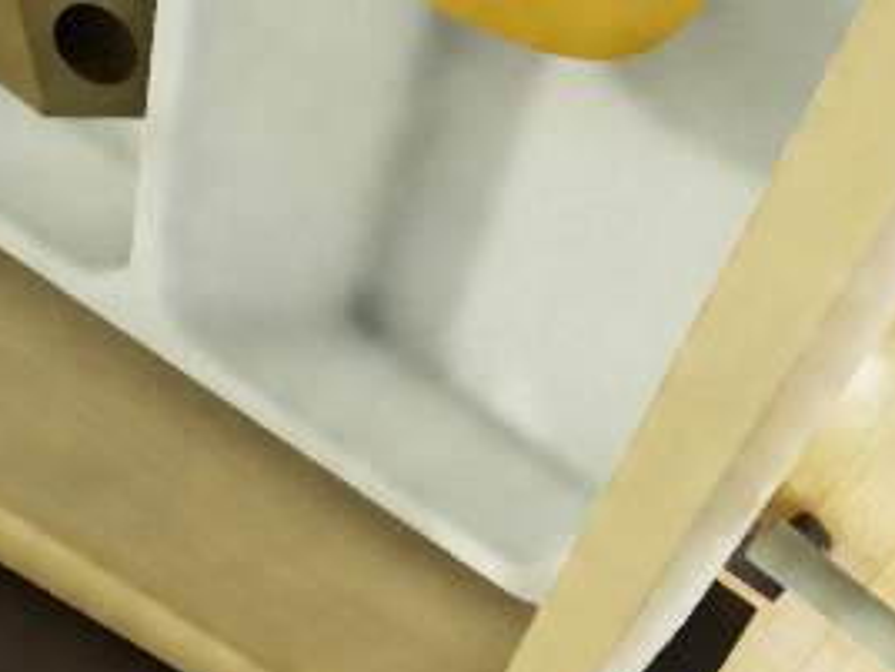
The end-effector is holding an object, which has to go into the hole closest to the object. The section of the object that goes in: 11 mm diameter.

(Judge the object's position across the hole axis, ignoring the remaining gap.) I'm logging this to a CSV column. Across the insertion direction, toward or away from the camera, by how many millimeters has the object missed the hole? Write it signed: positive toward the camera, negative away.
-1.8

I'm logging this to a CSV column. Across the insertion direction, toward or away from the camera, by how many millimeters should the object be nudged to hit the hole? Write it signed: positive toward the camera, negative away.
1.8

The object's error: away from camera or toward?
Away from the camera.

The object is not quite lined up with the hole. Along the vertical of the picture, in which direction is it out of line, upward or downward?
Upward

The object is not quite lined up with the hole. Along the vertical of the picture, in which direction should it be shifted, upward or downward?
Downward

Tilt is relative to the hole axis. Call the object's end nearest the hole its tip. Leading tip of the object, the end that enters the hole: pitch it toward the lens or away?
Toward the lens

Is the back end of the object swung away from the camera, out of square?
No
